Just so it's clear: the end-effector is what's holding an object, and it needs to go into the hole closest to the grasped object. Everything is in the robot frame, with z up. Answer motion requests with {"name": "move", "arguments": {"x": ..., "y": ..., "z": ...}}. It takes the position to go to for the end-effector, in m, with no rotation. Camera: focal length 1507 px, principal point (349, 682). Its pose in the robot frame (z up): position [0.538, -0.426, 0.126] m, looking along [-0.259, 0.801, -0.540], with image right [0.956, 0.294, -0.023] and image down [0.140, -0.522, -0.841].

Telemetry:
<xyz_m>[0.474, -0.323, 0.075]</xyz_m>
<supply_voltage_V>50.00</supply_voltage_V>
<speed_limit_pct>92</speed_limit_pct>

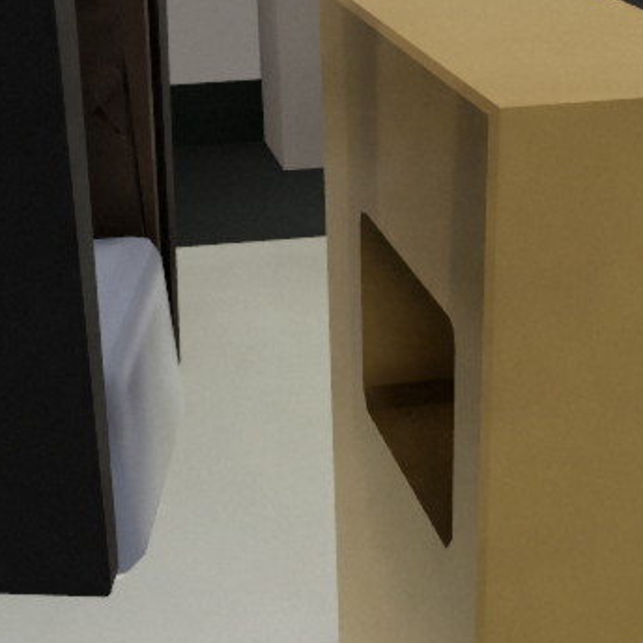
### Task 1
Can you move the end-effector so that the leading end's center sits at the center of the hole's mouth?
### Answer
{"name": "move", "arguments": {"x": 0.491, "y": -0.309, "z": 0.073}}

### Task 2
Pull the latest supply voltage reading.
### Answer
50.00 V

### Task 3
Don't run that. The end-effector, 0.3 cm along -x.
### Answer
{"name": "move", "arguments": {"x": 0.471, "y": -0.323, "z": 0.075}}
